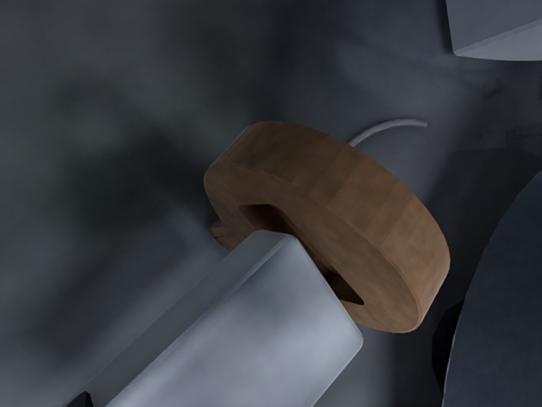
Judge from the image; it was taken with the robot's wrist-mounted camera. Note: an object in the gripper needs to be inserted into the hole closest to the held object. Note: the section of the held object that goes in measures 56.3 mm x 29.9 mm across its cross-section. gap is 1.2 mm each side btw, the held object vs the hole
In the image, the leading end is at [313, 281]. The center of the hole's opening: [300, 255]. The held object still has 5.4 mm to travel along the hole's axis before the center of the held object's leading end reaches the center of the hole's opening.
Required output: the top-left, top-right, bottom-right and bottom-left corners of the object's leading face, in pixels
[260, 226], [296, 232], [368, 339], [326, 319]

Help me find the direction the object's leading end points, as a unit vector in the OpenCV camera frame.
[0.70, -0.62, 0.36]

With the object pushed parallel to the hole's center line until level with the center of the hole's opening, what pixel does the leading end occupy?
[321, 270]

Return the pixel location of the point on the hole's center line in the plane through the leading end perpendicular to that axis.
[292, 266]

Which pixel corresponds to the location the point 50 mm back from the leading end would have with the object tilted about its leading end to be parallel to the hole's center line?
[234, 397]

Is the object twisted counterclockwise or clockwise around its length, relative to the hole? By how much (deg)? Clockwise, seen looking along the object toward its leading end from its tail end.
0°

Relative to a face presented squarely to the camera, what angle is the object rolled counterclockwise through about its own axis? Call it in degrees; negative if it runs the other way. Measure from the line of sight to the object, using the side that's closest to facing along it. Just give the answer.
-32

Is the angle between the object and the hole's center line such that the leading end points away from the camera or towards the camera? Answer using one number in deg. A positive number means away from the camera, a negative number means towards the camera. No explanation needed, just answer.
1

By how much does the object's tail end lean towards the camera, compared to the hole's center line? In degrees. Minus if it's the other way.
1
